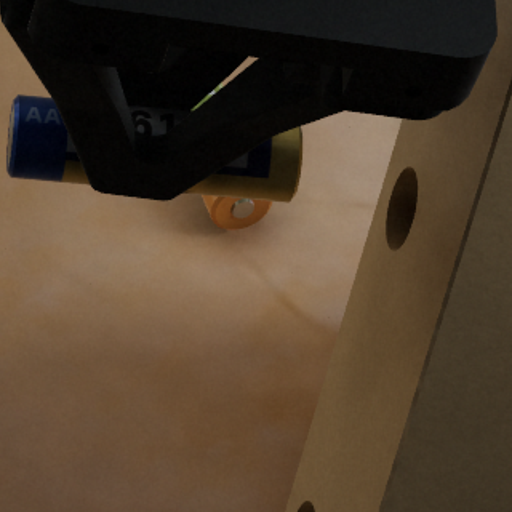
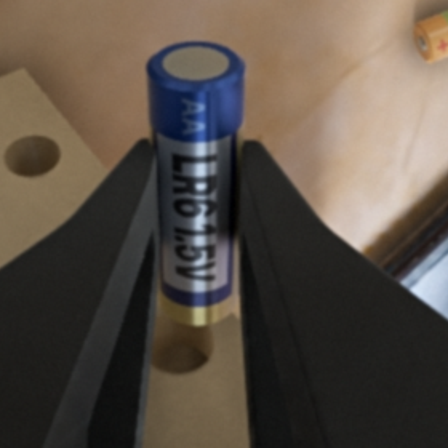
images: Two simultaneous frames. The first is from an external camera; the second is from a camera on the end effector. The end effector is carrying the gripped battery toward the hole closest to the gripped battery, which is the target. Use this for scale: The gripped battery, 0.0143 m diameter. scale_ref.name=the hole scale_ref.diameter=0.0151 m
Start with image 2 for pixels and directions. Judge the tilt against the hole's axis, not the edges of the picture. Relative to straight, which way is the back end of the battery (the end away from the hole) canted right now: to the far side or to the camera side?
Far side
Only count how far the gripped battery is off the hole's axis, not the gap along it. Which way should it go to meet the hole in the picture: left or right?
Left
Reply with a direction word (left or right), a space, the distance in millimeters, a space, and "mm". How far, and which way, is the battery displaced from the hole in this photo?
right 4.0 mm
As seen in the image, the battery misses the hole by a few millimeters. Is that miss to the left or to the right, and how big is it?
To the right, 4.0 mm
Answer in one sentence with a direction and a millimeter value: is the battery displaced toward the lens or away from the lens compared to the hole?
It is displaced 2.1 mm toward the lens.
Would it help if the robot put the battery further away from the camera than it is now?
Yes
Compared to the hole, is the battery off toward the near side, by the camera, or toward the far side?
Toward the near side, 2.1 mm.
